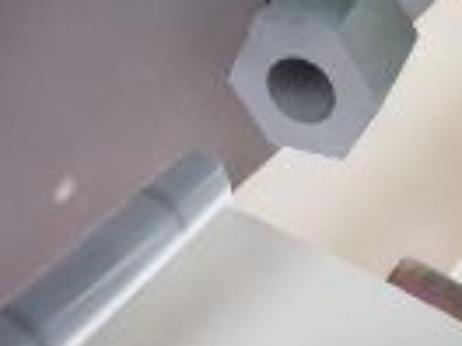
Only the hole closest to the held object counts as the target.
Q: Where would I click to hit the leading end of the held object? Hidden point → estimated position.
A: [204, 175]

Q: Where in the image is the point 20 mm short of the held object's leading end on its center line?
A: [126, 248]

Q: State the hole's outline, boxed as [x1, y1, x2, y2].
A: [266, 57, 335, 124]

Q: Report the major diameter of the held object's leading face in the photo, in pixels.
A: 68

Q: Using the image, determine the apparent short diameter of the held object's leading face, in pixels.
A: 42

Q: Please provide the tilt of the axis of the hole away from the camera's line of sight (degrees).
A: 38

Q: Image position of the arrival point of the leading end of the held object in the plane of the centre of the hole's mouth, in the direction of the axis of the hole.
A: [279, 87]

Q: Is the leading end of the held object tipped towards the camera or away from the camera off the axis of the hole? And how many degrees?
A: 1 degree towards

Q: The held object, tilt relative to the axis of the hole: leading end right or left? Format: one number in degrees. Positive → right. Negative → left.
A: 4

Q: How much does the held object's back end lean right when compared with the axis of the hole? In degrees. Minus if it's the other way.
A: -4

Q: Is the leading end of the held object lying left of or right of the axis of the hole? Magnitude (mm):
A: 4 mm left

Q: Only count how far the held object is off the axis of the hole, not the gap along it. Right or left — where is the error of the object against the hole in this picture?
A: Left

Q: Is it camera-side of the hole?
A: No.

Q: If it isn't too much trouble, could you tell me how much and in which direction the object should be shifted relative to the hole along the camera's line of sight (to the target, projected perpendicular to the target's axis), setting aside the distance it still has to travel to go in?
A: 3 mm toward the camera
